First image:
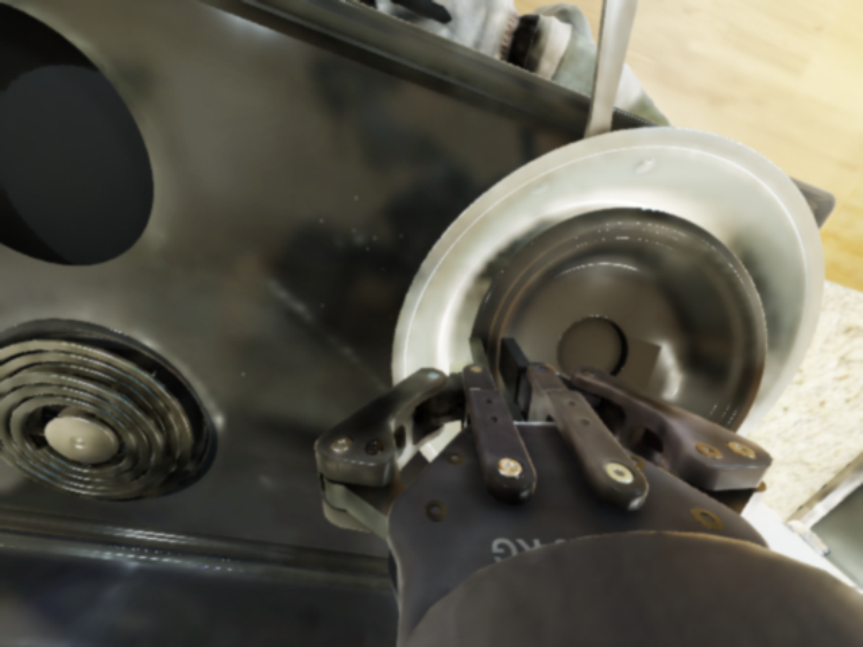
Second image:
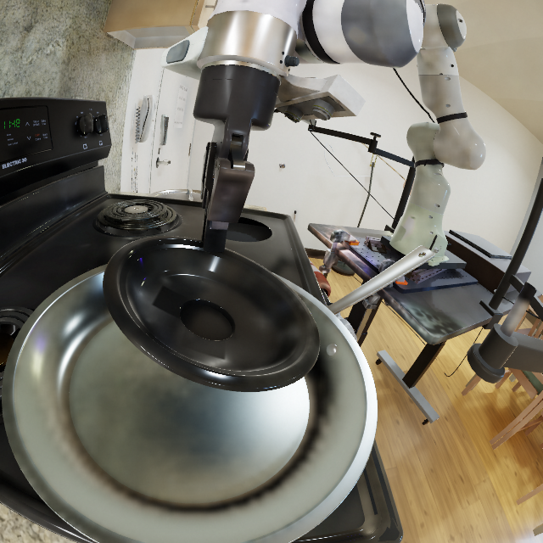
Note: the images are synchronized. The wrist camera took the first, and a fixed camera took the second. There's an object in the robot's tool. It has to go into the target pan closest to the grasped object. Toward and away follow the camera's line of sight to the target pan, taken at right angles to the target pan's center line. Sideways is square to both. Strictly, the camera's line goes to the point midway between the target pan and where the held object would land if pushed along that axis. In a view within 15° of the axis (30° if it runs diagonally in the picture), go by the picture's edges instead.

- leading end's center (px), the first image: [588, 350]
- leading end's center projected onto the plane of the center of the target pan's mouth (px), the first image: [582, 345]
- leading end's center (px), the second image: [206, 322]
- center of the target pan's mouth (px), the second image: [190, 346]
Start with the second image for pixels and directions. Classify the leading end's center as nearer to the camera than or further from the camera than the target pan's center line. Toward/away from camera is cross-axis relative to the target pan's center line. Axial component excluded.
further
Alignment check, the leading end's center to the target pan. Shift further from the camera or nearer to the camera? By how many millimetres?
nearer, 20.4 mm
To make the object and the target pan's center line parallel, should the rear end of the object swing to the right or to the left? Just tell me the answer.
left
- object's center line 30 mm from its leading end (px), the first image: [616, 359]
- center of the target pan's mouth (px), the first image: [601, 363]
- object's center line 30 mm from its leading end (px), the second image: [217, 295]
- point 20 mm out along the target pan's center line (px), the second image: [190, 328]
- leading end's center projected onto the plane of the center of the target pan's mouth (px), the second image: [205, 330]
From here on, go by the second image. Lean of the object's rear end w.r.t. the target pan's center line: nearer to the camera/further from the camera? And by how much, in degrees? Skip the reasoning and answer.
further, 1.6 degrees
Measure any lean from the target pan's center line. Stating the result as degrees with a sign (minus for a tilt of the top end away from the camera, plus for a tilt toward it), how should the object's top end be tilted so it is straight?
+1.6°
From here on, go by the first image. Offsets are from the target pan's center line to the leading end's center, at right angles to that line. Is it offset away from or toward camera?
Toward
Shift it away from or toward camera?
Away
